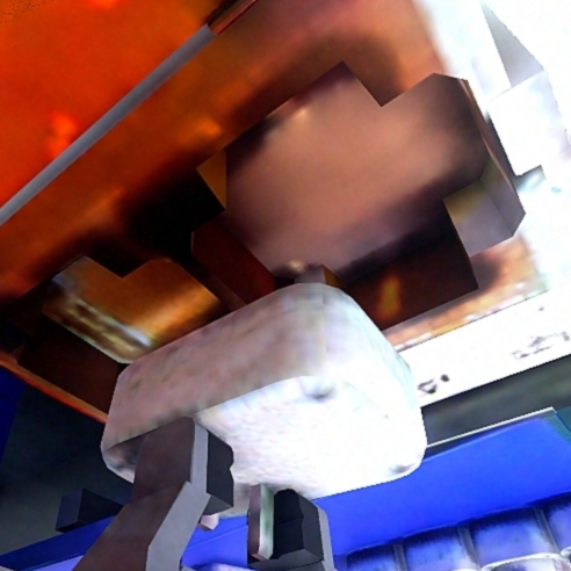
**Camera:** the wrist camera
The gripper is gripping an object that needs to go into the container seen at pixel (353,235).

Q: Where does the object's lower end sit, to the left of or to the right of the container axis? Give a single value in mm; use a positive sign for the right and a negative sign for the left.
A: -33.1

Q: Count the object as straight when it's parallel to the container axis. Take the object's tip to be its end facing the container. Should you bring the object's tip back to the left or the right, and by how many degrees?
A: The left, 4°

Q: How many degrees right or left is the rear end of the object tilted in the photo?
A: 4° left.

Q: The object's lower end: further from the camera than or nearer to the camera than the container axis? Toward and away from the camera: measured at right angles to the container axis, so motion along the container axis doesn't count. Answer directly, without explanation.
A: Further

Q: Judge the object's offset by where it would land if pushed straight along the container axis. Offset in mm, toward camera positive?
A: -20.1 mm

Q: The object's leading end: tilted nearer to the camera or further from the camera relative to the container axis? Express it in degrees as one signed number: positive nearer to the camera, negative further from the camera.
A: -1
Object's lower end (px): (258, 373)
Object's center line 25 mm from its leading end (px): (255, 448)
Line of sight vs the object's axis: 53 deg
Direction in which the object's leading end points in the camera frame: [0.08, -0.75, 0.65]

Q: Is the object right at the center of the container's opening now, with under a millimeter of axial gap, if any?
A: No
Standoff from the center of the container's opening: 31.4 mm
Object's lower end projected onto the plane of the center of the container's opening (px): (254, 297)
